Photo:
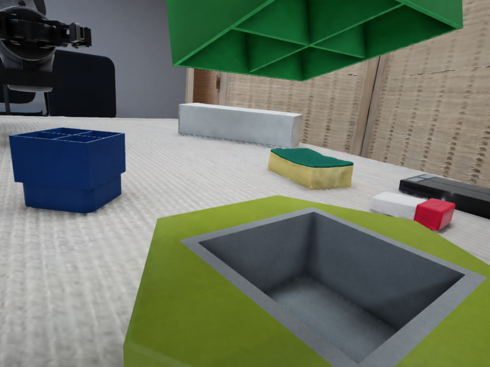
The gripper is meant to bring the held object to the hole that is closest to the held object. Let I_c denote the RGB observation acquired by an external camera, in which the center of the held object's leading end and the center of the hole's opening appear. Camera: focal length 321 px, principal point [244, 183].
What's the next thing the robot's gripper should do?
Swing the held object's top 12 degrees right and 10 degrees to the near side, pivoting on its lower end. Shift the held object 15.3 mm right and 3.2 mm to the near side. Then push it straight in.
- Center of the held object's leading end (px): [309, 47]
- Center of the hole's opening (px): [327, 257]
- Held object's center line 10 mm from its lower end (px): [306, 14]
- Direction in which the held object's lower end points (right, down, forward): [0.08, 0.99, 0.07]
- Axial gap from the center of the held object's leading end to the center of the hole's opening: 67.9 mm
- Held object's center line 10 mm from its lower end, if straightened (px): [313, 12]
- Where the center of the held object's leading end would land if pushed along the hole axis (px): [284, 246]
